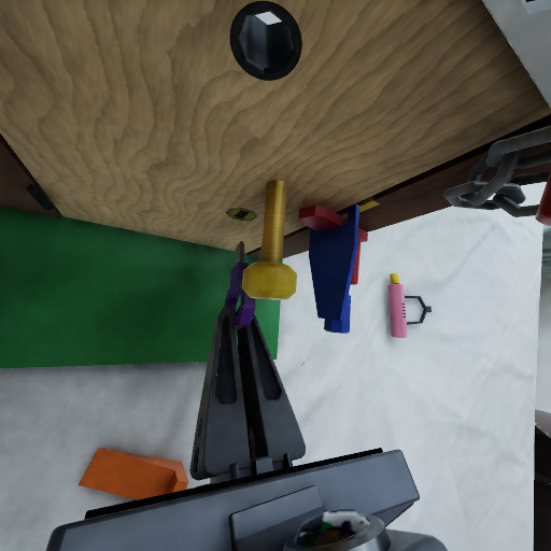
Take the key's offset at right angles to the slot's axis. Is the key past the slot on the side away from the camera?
No
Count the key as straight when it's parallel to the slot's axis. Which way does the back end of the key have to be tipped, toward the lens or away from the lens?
Away from the lens
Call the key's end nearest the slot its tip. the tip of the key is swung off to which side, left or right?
left
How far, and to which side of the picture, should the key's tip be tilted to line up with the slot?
4° to the right
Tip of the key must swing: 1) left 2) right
2
